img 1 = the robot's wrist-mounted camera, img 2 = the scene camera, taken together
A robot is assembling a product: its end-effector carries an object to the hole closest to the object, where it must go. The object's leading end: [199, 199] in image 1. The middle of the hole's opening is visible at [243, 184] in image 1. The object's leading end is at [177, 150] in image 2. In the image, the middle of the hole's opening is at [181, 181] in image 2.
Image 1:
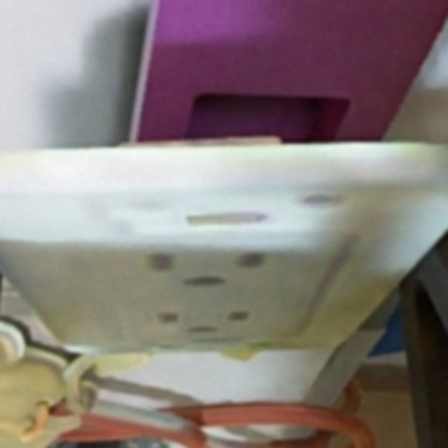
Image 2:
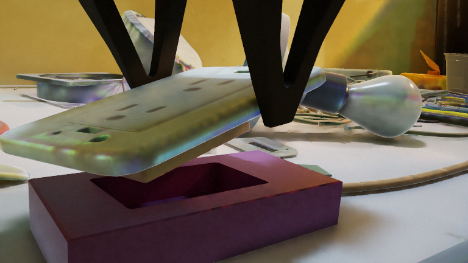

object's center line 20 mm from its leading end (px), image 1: [196, 283]
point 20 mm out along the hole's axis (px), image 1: [249, 250]
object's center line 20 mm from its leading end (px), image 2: [168, 106]
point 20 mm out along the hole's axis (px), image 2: [183, 133]
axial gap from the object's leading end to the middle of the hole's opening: 9.6 mm
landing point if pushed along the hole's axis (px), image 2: [176, 171]
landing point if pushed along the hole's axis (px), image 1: [197, 168]
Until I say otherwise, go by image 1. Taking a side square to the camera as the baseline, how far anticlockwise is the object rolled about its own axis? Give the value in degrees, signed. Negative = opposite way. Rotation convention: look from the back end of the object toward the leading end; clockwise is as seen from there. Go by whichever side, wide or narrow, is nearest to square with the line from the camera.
2
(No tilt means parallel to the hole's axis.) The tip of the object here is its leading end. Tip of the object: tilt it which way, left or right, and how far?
5° to the left
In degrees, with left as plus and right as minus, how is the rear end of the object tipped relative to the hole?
+5°
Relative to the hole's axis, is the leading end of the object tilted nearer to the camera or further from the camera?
nearer
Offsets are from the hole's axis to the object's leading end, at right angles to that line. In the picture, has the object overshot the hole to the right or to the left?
It has overshot to the left.
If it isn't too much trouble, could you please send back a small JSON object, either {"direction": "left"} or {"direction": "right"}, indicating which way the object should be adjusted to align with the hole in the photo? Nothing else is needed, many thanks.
{"direction": "right"}
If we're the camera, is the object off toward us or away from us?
toward us
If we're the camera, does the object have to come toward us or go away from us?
away from us
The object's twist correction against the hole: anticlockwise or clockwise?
The twist correction is clockwise.
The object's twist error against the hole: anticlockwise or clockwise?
The twist error is anticlockwise.
